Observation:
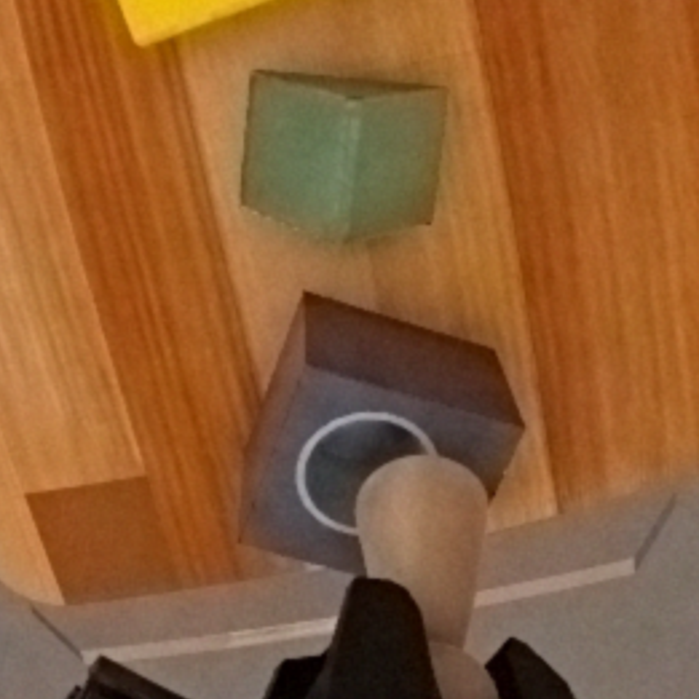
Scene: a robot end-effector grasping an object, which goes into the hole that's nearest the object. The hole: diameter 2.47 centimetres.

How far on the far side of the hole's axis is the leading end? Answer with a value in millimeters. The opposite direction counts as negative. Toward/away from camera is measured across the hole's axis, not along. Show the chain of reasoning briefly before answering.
Leading end at (421, 509), hole at (368, 475)
Gap along the axis ≈ 18.2 mm
Pushed straight in, it lands at (412, 459)
Its miss has a component of 8.5 px to the near side
Scale that way ≈ 4.44 px/mm
Offset = 8.5 / 4.44 = 1.9 mm
So: -1.9

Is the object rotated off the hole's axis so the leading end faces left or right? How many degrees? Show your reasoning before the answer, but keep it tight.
Leading end at (421, 509)
30 mm back along its center line: (425, 618)
If it were straight, that would be at (441, 609)
The difference has a component of 16.5 px left
At about 6.44 px/mm, that's 16.5 / 6.44 = 2.6 mm
Its back end leans asin(2.6 / 30) = 5° that way, so its leading end points right
So: 5° right

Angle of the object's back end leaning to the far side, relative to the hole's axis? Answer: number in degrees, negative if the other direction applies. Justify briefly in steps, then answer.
If it were straight, the object would be seen about 33° from end-on
It's seen about 36° from end-on
Its back end leans 36 - 33 = 3° to the far side, so its leading end points to the near side
So: +3
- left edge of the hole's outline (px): (304, 484)
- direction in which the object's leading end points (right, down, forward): [0.04, -0.30, 0.95]
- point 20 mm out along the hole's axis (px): (375, 531)
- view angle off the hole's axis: 30°
